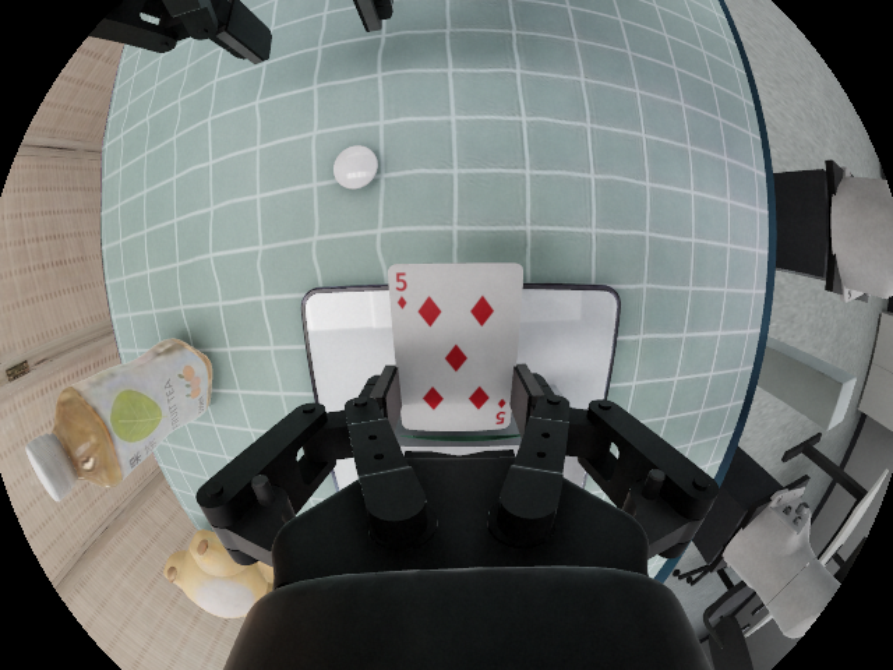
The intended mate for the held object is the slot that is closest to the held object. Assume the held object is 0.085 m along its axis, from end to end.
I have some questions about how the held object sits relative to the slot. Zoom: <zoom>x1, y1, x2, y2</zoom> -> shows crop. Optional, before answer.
<zoom>300, 210, 570, 480</zoom>
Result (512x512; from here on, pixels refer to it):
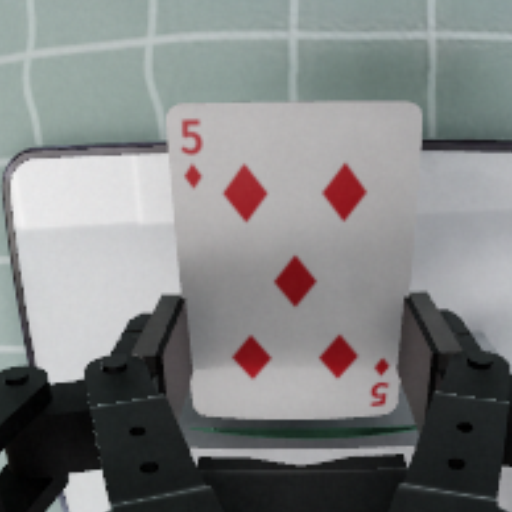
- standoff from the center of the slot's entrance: 4.1 mm
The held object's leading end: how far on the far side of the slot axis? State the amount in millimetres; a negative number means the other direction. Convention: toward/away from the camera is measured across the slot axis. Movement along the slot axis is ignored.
1.9
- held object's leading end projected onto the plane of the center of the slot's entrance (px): [295, 429]
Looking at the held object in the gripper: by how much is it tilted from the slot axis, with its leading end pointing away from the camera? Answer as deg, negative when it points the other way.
8
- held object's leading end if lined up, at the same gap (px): [319, 421]
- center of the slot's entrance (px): [319, 433]
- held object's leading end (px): [295, 417]
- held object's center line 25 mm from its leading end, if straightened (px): [295, 335]
